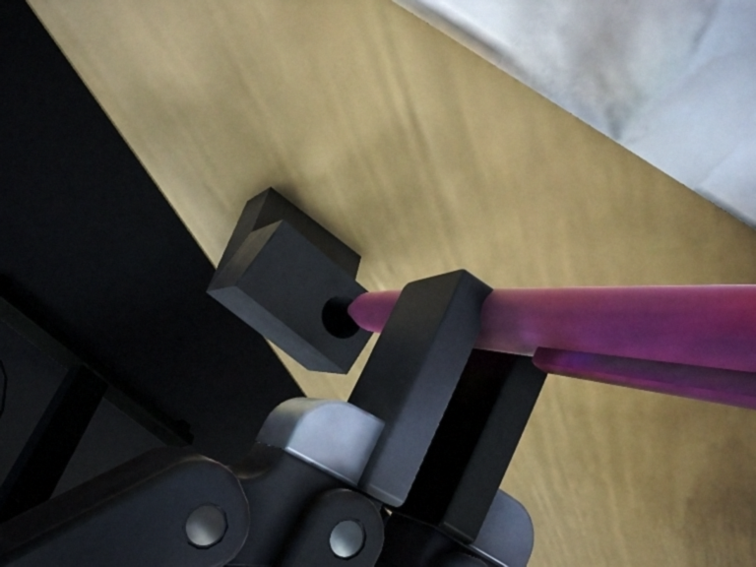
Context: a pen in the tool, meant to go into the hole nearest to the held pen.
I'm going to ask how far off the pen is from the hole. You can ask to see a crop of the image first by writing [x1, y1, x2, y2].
[250, 230, 420, 400]
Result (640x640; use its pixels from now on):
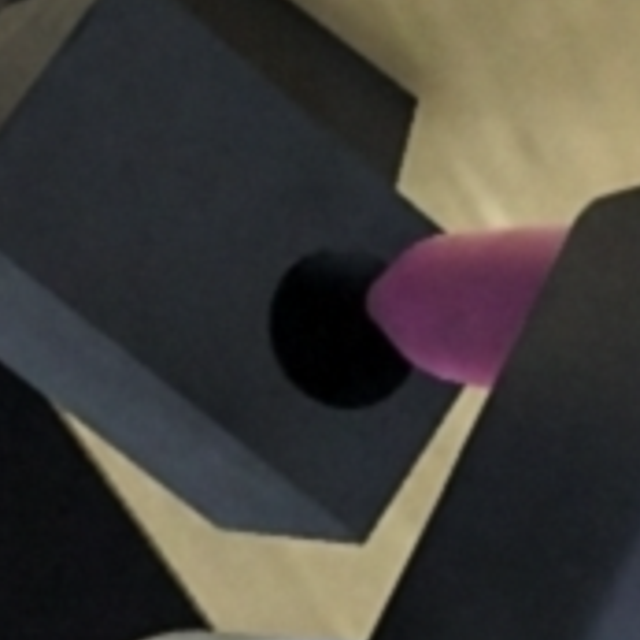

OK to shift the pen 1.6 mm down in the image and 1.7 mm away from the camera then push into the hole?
Not yet. Swing the pen's back end 3° up in the image and 7° away from the camera, pivoting on its leading end. Then make that move, and slide it straight in.

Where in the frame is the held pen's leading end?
(385, 302)

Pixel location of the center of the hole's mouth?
(345, 328)

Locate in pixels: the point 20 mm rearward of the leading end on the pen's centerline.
(493, 309)

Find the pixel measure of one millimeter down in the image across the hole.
13.9

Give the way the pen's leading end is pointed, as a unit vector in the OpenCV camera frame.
[-0.37, 0.01, 0.93]

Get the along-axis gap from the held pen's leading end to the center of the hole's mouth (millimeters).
10.2 mm

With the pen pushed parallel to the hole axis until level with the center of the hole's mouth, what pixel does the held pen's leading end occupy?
(322, 306)
